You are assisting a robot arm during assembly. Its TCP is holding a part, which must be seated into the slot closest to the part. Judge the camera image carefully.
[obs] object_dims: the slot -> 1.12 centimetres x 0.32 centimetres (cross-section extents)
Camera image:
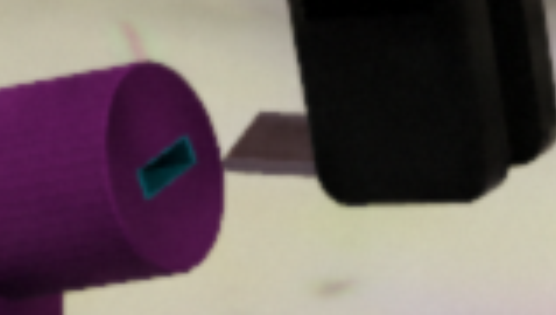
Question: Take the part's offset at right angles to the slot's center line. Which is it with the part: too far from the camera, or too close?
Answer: Too far from the camera, 4.7 mm.
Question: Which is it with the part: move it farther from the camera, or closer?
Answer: Move it closer to the camera, 4.7 mm.
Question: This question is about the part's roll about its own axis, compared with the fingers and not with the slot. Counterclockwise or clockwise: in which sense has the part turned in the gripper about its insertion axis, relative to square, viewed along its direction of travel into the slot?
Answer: Counterclockwise
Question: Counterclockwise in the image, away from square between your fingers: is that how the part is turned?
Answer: Yes
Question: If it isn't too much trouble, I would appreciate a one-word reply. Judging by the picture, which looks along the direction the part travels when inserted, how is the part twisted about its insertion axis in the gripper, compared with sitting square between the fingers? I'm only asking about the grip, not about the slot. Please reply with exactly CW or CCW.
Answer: CCW
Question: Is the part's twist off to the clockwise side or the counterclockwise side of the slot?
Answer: counterclockwise
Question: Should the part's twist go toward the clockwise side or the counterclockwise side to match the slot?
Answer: clockwise
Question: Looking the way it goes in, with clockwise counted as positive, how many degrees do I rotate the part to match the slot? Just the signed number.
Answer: +14
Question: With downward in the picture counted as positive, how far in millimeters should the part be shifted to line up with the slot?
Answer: +1.5 mm
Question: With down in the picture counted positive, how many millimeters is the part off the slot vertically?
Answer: -1.5 mm
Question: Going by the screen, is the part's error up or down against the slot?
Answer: The error is up on the screen.
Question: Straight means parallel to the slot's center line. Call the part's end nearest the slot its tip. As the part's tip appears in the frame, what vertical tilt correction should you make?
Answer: Tip tilted down
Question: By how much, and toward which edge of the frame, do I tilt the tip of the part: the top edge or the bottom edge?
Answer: 11° toward the bottom edge
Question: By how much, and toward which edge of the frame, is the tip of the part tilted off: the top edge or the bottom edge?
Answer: 11° toward the top edge
